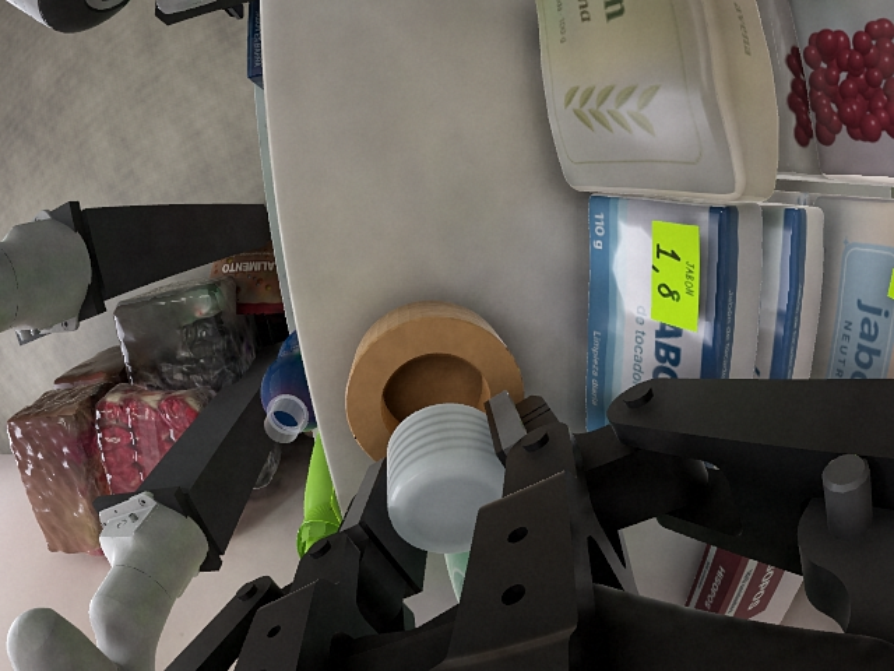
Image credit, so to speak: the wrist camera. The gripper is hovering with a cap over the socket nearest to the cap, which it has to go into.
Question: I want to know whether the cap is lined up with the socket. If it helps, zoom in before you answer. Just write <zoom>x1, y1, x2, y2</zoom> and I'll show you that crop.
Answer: <zoom>280, 270, 570, 560</zoom>
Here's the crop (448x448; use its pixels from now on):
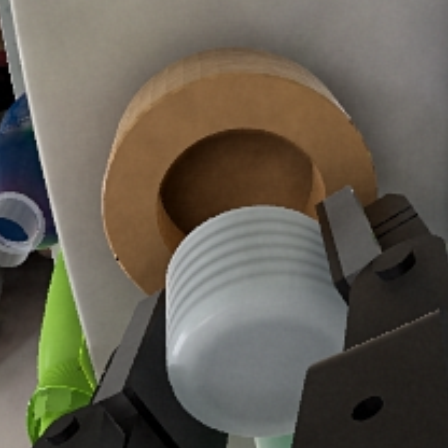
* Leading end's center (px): (256, 284)
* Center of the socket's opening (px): (241, 210)
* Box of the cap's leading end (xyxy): [165, 205, 345, 351]
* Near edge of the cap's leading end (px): (241, 206)
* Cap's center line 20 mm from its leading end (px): (271, 364)
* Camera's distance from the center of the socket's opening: 12.6 cm
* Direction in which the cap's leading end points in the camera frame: [-0.10, -0.36, 0.93]
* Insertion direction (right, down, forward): [-0.10, -0.28, 0.96]
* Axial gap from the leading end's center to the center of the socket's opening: 14.6 mm
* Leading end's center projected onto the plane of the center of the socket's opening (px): (248, 243)
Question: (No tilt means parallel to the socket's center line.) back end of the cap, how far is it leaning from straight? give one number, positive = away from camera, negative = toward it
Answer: +5°
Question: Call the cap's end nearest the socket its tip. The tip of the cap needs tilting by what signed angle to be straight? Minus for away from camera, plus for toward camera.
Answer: -5°
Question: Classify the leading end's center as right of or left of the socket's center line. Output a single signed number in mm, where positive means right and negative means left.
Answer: 0.1
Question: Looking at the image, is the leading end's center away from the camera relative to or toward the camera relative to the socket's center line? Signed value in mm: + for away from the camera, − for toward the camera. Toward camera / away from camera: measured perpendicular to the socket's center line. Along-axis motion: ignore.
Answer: 7.0
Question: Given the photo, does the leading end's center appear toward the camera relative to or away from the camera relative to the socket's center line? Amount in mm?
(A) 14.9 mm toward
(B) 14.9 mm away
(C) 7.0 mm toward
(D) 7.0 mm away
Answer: D
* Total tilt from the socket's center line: 5°
